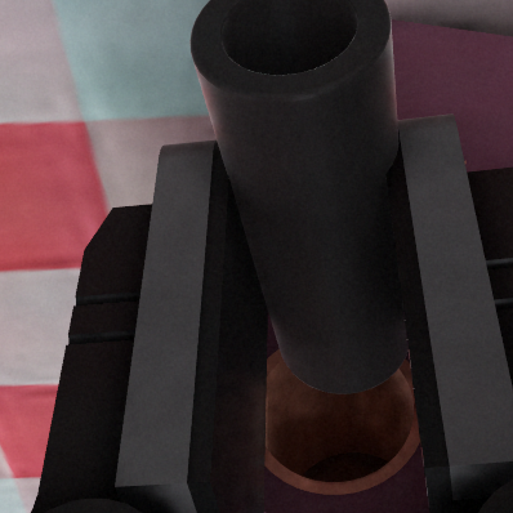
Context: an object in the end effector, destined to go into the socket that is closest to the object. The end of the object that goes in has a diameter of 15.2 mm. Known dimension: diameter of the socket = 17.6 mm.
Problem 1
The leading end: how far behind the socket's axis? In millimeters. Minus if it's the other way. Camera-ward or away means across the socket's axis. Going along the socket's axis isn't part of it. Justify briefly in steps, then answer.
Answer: Leading end at [344, 338], socket at [334, 407]
Gap along the axis ≈ 11.7 mm
Pushed straight in, it lands at [354, 398]
Its miss has a component of 6.3 px away from the viewer
Scale that way ≈ 8.02 px/mm
Offset = 6.3 / 8.02 = 0.8 mm
=> 0.8
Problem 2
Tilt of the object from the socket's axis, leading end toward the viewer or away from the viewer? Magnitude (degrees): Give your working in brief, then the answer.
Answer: Leading end at [344, 338]
30 mm back along its center line: [310, 148]
If it were straight, that would be at [314, 145]
The difference has a component of 2.2 px toward the viewer
At about 8.26 px/mm, that's 2.2 / 8.26 = 0.3 mm
Its rear end leans asin(0.3 / 30) = 1° that way, so its leading end points away from the viewer
=> Away, 1 deg
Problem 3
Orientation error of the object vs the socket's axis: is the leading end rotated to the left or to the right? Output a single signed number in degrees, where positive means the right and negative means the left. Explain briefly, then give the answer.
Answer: Leading end at [344, 338]
30 mm back along its center line: [310, 148]
If it were straight, that would be at [314, 145]
The difference has a component of 4.1 px to the left
At about 11.33 px/mm, that's 4.1 / 11.33 = 0.4 mm
Its rear end leans asin(0.4 / 30) = 1° that way, so its leading end points to the right
=> 1
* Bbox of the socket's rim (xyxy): [256, 340, 413, 481]
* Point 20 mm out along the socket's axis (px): [315, 301]
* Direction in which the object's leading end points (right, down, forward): [0.18, 0.73, 0.66]
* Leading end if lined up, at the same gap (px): [323, 348]
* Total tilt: 1 deg
